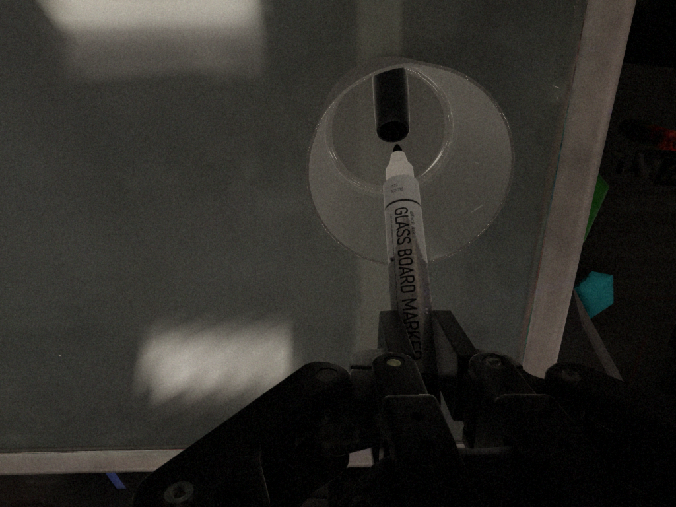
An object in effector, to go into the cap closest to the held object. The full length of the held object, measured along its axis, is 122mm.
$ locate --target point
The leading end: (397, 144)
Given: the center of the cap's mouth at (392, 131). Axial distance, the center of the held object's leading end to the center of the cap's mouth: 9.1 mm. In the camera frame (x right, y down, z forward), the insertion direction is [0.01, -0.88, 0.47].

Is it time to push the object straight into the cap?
Yes. It's lined up and straight, so push it straight in.
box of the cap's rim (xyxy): [378, 121, 407, 141]
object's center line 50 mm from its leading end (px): (405, 235)
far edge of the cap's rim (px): (393, 140)
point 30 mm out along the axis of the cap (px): (395, 181)
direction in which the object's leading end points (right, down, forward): [0.00, -0.87, 0.50]
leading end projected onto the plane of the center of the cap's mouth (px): (396, 130)
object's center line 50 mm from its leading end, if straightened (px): (402, 237)
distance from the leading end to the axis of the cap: 1.6 mm
